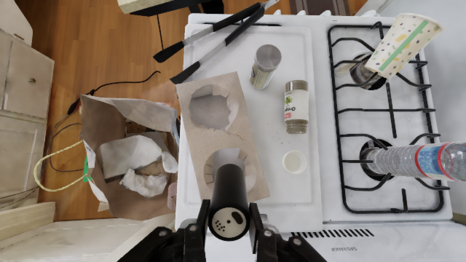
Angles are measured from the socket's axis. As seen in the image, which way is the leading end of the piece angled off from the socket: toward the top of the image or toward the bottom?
top
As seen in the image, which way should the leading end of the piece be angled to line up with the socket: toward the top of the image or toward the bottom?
bottom
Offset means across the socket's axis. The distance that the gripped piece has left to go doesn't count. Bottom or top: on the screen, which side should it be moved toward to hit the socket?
top
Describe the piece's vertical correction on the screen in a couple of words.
Move it up
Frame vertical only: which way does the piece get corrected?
Toward the top
